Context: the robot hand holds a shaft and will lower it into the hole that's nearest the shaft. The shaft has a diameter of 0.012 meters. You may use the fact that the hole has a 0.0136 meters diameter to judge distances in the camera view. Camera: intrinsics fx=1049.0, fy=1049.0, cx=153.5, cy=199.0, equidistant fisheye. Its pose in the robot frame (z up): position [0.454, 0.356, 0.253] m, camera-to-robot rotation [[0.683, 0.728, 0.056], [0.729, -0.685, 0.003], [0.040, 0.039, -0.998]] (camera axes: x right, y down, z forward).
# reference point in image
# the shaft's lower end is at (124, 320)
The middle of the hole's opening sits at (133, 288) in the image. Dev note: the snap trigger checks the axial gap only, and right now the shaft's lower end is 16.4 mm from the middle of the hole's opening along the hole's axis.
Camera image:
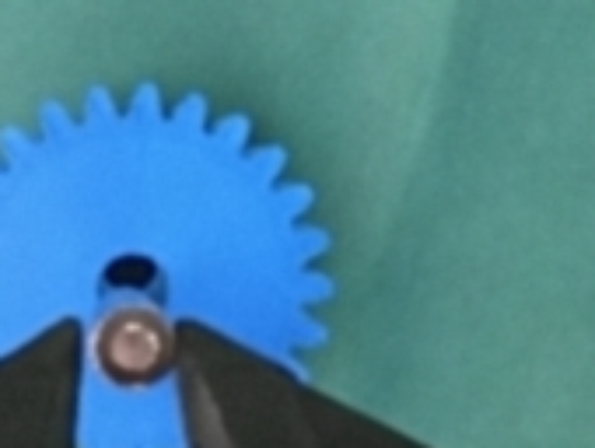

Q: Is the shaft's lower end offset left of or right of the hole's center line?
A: left

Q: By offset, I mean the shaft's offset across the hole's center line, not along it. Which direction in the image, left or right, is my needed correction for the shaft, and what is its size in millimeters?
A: Right, 2 mm

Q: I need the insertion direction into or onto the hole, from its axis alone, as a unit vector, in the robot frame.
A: [0.00, 0.00, -1.00]

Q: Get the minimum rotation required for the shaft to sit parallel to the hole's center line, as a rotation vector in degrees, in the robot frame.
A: [4, 3, 0]

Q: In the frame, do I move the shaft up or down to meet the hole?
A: up

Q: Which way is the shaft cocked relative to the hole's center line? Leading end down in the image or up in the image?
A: down

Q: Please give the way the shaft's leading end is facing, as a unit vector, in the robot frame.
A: [0.05, -0.06, -1.00]

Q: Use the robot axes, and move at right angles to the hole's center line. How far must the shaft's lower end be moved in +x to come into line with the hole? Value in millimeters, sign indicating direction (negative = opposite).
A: -1

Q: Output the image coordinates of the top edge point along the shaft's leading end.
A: (124, 287)

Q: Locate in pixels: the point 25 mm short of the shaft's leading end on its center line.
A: (128, 332)

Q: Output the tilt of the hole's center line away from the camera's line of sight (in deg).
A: 7

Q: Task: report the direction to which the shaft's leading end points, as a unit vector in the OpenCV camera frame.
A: [-0.05, 0.04, 1.00]

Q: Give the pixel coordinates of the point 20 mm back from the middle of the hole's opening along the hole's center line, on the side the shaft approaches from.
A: (135, 302)

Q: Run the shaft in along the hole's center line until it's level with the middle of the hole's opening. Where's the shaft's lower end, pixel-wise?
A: (123, 307)
